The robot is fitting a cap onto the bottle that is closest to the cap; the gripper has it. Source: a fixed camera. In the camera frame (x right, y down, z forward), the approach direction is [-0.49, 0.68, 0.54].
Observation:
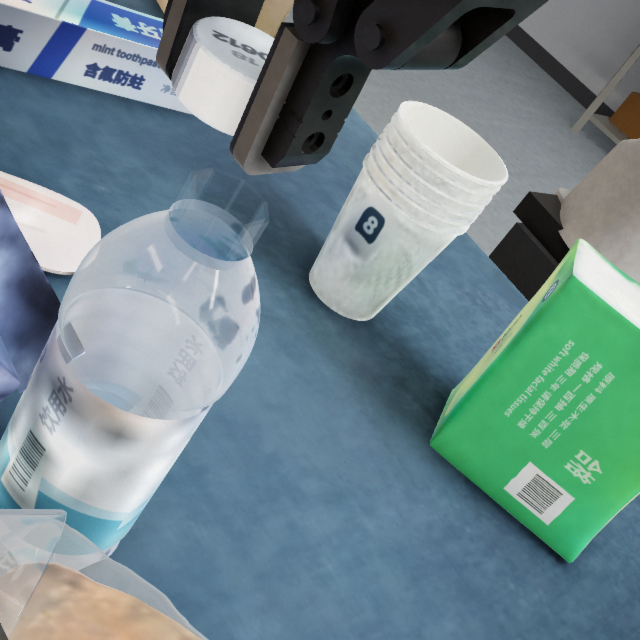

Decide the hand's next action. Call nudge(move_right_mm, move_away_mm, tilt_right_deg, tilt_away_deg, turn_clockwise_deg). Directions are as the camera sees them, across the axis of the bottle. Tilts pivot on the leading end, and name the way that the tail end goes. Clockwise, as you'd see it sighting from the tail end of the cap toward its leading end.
nudge(12.2, 6.3, 2, 2, 0)
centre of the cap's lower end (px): (227, 105)
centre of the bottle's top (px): (230, 196)
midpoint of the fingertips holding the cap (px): (237, 96)
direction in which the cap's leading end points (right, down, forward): [-0.45, 0.68, 0.58]
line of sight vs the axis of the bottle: 60.9°
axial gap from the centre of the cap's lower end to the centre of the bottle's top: 25.7 mm
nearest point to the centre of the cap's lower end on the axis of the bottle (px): (273, 121)
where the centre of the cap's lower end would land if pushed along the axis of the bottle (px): (185, 183)
